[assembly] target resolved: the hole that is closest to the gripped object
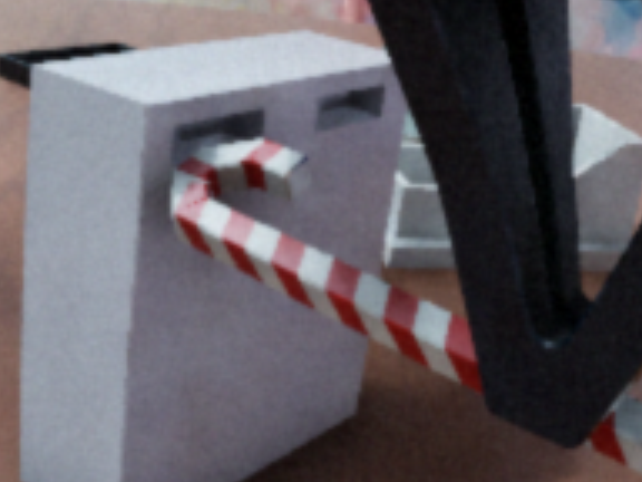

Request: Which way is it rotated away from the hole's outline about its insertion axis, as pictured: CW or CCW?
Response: CCW

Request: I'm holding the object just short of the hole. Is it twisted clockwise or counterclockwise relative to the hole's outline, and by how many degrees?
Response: Counterclockwise, 24.7 degrees.

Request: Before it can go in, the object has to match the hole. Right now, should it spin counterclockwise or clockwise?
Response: clockwise

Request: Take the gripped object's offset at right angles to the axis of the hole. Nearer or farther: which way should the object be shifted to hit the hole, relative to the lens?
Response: Farther

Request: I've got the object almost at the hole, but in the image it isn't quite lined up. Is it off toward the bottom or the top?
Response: bottom

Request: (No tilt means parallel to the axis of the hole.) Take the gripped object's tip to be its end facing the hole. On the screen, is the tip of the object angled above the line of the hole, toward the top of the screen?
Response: Yes

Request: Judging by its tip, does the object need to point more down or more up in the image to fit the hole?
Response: down

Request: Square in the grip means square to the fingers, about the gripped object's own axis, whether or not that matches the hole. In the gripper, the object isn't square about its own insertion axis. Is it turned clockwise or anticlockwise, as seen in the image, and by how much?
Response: anticlockwise, 24.7°

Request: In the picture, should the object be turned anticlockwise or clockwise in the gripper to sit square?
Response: clockwise

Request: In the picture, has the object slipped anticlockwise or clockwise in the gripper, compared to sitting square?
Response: anticlockwise
